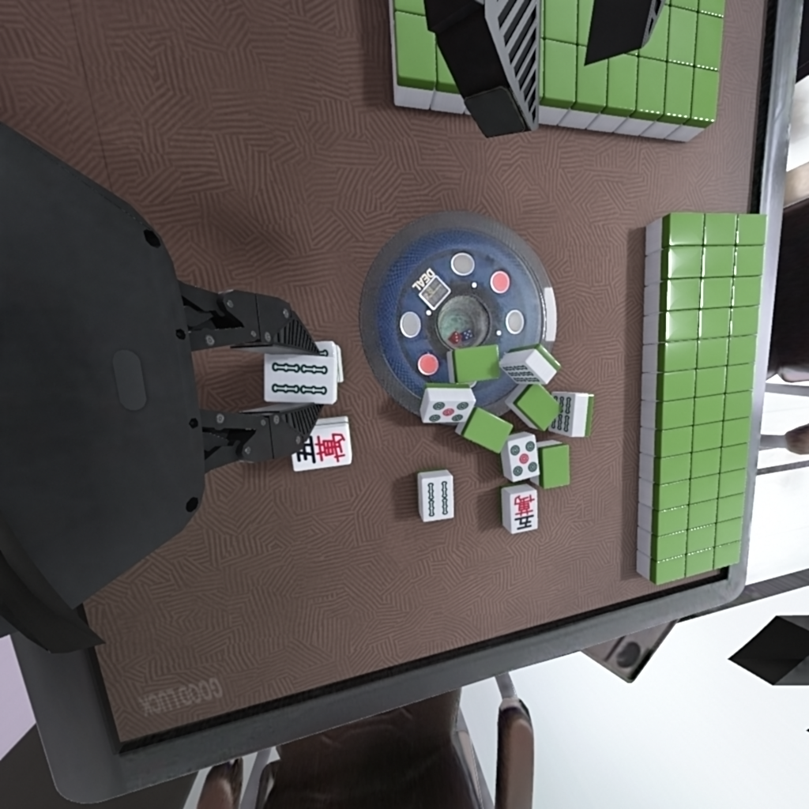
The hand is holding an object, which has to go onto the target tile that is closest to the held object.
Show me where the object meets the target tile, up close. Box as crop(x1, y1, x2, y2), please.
crop(250, 310, 370, 430)
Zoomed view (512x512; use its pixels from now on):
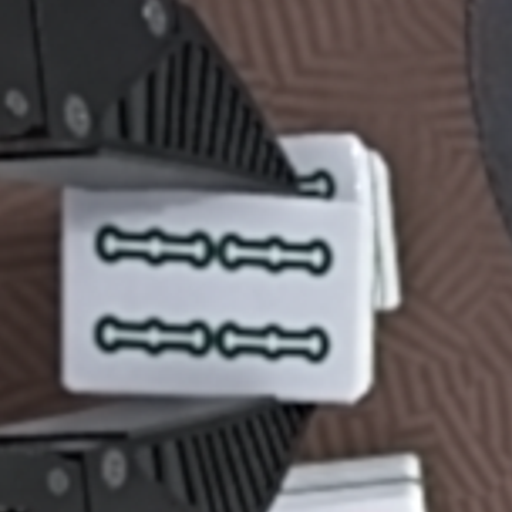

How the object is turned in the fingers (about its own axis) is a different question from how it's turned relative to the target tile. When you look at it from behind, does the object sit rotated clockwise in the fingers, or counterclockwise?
clockwise

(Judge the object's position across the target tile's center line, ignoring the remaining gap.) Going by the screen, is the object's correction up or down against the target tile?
The correction is up on the screen.

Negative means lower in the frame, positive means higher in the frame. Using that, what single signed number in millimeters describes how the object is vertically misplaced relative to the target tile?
-13 mm

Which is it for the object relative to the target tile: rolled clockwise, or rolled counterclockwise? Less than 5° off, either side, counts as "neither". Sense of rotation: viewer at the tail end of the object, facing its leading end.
clockwise
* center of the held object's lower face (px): (246, 295)
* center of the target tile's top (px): (237, 229)
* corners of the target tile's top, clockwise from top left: (91, 141), (358, 132), (374, 312), (113, 328)
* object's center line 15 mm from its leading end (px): (228, 295)
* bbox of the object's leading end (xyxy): [109, 193, 379, 391]
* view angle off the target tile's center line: 13°

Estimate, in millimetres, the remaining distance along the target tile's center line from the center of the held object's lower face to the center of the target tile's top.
Hard to tell when looking along the axis: roughly 0 to 7 mm. A side view would help.
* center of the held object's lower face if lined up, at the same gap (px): (234, 228)
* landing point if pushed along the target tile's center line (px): (248, 295)
